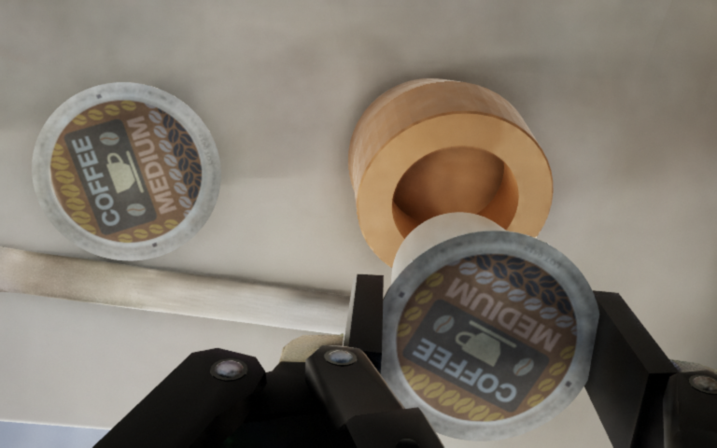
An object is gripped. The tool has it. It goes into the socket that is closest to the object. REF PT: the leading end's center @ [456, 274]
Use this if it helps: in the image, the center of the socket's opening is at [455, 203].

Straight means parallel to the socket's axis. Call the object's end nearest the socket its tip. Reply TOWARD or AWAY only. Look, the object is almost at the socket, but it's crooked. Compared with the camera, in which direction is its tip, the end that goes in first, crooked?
AWAY
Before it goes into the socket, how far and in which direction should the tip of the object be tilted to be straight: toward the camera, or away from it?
16° toward the camera
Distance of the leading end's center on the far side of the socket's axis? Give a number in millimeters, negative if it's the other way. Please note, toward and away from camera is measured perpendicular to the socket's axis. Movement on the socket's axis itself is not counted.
+0.6
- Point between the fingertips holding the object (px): [478, 316]
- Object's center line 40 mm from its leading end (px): [483, 331]
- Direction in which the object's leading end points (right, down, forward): [-0.02, -0.26, 0.97]
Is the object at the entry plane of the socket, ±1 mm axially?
No
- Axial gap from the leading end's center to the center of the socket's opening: 35.1 mm
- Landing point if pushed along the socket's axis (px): [437, 211]
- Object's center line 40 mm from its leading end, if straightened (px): [485, 373]
